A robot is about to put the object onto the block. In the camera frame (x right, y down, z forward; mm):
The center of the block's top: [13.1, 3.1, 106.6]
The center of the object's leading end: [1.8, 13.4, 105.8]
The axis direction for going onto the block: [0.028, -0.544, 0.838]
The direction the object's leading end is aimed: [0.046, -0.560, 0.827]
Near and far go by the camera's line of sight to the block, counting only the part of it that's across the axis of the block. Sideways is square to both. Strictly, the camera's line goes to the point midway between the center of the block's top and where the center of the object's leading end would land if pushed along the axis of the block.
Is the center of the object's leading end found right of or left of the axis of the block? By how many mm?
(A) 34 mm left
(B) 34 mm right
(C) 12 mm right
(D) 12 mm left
D
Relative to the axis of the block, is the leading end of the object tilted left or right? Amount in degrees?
Right, 1.1 deg
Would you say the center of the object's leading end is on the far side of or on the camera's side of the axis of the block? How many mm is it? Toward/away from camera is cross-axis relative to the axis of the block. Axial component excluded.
Far side, 7 mm
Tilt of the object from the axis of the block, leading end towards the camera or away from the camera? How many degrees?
Towards, 1.0 deg
